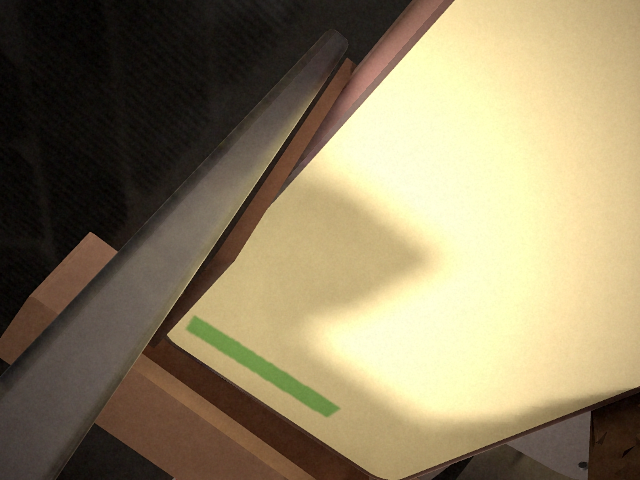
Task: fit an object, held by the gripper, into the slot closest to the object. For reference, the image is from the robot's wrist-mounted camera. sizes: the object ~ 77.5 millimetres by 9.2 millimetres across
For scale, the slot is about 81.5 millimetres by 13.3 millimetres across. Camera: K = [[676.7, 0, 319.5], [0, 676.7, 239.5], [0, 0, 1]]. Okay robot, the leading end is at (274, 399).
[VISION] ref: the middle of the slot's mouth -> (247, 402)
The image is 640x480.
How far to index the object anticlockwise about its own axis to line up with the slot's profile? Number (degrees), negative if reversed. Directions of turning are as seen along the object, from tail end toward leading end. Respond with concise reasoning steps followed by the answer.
Across its leading end, its midline runs from (163, 325) to (377, 469)
Matched to the slot, that would run from (164, 322) to (376, 471)
So it's rolled about 1° anticlockwise
Answer: -1
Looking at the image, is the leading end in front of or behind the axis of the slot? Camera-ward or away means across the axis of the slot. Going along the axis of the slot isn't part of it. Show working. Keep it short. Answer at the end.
Leading end at (274, 399), slot at (247, 402)
Gap along the axis ≈ 2.9 mm
Pushed straight in, it lands at (268, 404)
Its miss has a component of 16.4 px away from the viewer
Scale that way ≈ 3.02 px/mm
Offset = 16.4 / 3.02 = 5.4 mm
Answer: behind
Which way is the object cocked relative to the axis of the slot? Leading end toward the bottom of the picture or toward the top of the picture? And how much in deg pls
up, 1°
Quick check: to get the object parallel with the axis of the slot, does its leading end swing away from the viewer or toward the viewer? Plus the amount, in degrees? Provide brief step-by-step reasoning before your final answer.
Leading end at (274, 399)
50 mm back along its center line: (388, 323)
If it were straight, that would be at (403, 307)
The difference has a component of 19.7 px toward the viewer
At about 2.8 px/mm, that's 19.7 / 2.8 = 7.0 mm
Its tail end leans asin(7.0 / 50) = 8° that way, so its leading end points away from the viewer
Answer: toward, 8°
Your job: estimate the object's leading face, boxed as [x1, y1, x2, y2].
[159, 317, 379, 478]
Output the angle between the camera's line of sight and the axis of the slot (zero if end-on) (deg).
40°
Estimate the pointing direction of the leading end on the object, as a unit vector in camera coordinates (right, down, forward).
[-0.52, 0.48, 0.71]
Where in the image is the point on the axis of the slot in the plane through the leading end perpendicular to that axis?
(253, 397)
